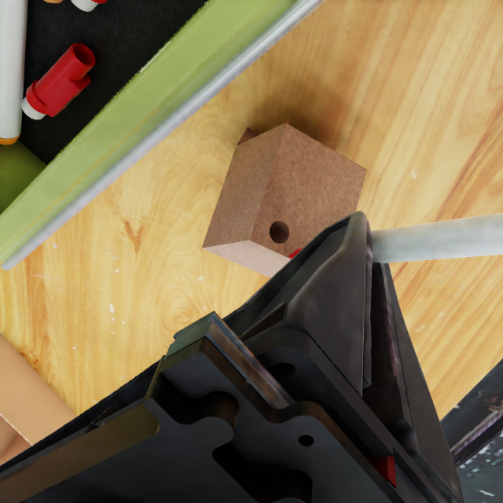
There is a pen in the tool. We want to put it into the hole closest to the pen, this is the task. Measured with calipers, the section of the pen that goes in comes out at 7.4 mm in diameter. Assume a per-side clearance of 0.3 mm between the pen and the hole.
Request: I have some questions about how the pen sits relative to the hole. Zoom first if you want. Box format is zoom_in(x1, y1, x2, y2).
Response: zoom_in(230, 190, 360, 320)
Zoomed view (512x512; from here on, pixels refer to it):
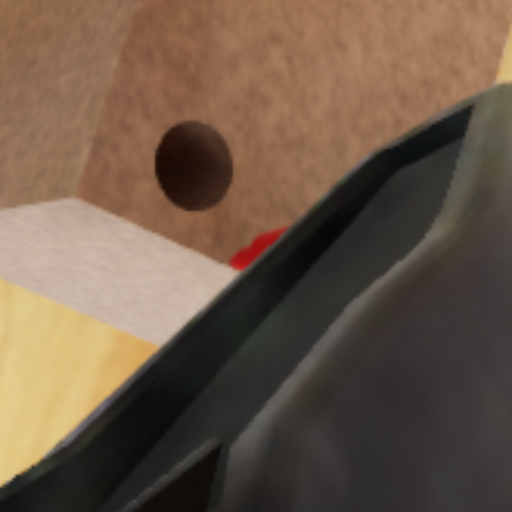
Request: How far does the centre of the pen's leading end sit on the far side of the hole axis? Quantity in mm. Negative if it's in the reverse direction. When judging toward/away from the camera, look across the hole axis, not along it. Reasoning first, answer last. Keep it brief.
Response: Leading end at (234, 261), hole at (194, 166)
Gap along the axis ≈ 1.9 mm
Pushed straight in, it lands at (222, 262)
Its miss has a component of 14.8 px away from the camera
Scale that way ≈ 9.52 px/mm
Offset = 14.8 / 9.52 = 1.6 mm
Answer: 1.6
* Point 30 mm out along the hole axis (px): (396, 130)
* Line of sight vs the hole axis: 32°
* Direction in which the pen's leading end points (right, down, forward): [-0.54, 0.07, 0.84]
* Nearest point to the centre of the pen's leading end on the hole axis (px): (205, 164)
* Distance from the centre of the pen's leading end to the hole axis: 9.0 mm
